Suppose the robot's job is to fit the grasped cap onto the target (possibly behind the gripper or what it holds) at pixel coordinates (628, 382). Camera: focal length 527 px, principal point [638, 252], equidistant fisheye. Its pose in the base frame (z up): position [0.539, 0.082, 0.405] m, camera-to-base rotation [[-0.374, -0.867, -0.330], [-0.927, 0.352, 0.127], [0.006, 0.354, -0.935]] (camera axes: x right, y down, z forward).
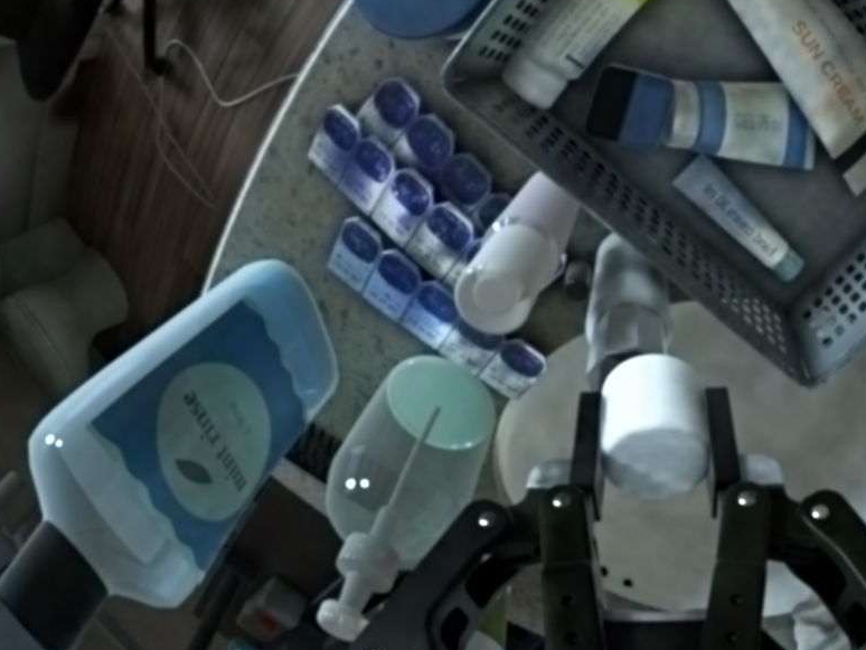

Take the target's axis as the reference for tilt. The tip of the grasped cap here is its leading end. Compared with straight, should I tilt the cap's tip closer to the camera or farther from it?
Farther from the camera.
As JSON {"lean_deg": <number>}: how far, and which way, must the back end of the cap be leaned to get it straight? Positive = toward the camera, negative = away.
{"lean_deg": 2.6}
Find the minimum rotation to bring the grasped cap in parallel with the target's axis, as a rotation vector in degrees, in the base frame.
[1, 2, 0]
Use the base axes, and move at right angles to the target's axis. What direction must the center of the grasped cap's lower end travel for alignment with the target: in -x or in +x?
+x
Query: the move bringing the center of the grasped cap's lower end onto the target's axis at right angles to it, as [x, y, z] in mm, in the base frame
[5.5, 6.8, 0.0]
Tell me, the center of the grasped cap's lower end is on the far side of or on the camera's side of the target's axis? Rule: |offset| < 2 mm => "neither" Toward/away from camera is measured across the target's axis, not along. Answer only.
Far side
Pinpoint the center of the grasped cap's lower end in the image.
[653, 393]
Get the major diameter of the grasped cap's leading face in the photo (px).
100
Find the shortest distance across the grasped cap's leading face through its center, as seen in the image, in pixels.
77
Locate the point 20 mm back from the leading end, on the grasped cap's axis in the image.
[654, 432]
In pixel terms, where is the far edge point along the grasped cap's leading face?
[653, 429]
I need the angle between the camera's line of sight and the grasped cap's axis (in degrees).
38.6
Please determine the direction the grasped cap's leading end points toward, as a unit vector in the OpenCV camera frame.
[0.00, -0.40, 0.92]
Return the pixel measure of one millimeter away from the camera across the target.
2.4
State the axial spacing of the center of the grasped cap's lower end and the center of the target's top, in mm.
2.9
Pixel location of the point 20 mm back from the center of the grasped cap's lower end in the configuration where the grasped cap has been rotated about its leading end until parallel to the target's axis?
[655, 430]
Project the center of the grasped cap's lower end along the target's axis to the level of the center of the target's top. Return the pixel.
[653, 388]
